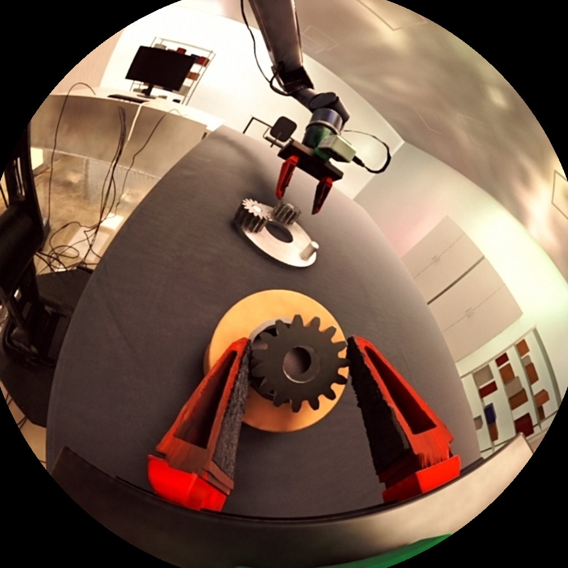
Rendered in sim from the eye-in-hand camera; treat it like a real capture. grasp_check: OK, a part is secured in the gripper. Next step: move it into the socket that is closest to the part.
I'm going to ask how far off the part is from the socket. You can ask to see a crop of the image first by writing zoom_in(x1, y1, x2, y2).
zoom_in(230, 290, 360, 420)
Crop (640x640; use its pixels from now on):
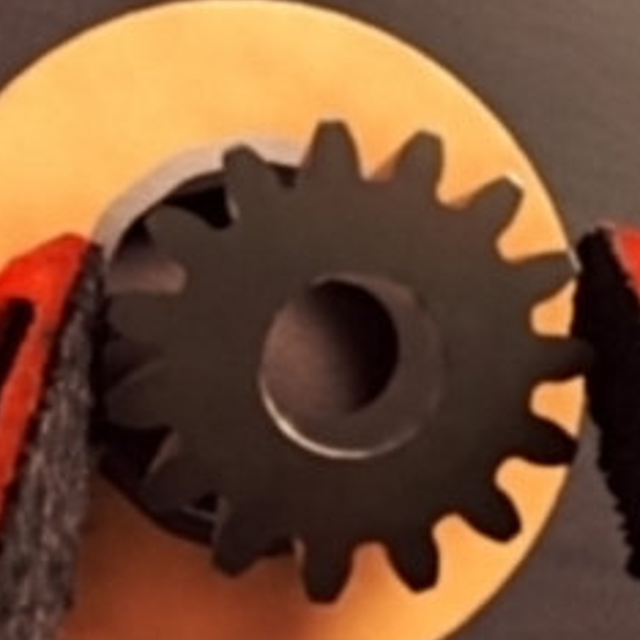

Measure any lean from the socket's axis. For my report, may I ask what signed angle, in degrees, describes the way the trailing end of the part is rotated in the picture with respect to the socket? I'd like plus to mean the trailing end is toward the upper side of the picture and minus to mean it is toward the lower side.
-4°

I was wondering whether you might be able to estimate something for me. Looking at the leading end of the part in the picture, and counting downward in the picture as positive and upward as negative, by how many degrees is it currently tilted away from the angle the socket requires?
-4°

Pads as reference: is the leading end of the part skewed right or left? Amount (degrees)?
1° left

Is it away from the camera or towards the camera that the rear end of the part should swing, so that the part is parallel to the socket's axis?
away

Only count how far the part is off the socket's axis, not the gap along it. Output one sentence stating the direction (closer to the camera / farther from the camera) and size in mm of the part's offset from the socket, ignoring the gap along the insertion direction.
The part is 2.8 mm farther from the camera.

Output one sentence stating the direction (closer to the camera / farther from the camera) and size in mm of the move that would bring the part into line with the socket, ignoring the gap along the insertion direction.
Move it 2.8 mm closer to the camera.
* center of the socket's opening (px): (277, 344)
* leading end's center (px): (328, 348)
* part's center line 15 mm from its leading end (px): (342, 357)
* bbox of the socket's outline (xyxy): [89, 160, 446, 527]
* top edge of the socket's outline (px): (249, 161)
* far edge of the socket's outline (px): (444, 316)
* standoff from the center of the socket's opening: 8.3 mm
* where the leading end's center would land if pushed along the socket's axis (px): (302, 352)
